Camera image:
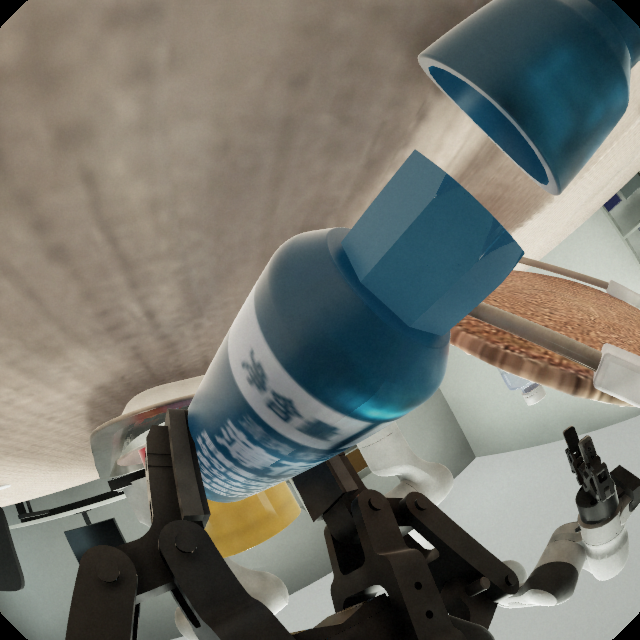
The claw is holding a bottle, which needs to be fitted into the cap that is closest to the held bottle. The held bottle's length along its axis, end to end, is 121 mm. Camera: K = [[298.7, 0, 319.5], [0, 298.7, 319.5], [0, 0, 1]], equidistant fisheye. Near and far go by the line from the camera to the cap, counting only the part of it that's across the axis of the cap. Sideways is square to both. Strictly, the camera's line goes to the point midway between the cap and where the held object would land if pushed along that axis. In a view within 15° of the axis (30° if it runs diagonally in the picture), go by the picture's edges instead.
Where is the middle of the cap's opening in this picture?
(490, 123)
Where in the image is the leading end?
(471, 198)
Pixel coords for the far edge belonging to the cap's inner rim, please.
(486, 133)
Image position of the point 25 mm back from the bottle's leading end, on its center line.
(377, 300)
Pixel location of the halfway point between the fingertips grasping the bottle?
(242, 439)
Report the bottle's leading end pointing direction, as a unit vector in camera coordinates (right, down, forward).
[0.54, -0.62, -0.57]
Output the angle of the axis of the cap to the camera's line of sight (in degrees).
80
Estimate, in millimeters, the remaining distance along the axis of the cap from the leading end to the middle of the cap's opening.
11 mm
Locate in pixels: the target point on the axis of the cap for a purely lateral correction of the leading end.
(444, 168)
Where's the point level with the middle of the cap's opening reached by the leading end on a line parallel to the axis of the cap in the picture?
(521, 153)
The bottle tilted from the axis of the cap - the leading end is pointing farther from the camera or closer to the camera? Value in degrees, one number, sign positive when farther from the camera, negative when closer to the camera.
+5
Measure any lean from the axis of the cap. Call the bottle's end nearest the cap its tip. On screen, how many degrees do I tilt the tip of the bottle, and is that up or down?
5°, down
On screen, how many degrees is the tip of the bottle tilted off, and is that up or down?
5°, up
